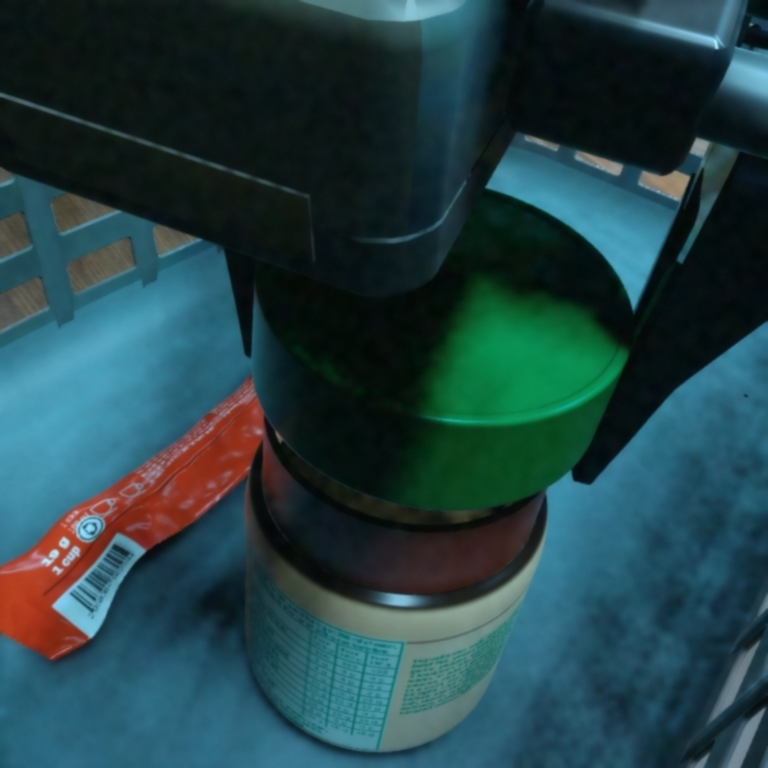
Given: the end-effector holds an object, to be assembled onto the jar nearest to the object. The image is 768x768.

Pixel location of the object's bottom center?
x=427, y=366
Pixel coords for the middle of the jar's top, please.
x=413, y=413
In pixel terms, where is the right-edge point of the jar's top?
x=561, y=441
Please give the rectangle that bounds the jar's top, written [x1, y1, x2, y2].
[264, 322, 559, 531]
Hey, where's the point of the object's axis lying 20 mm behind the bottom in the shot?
x=446, y=284
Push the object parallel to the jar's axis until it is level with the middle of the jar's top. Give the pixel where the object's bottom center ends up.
x=418, y=413
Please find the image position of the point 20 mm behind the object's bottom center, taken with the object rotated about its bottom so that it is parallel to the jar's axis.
x=444, y=278
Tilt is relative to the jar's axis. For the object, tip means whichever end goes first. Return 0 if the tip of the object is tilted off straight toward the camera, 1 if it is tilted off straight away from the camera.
1
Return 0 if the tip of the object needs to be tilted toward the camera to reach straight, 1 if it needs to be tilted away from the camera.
0
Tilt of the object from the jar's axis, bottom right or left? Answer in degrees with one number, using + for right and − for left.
-1
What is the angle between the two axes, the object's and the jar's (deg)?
4°
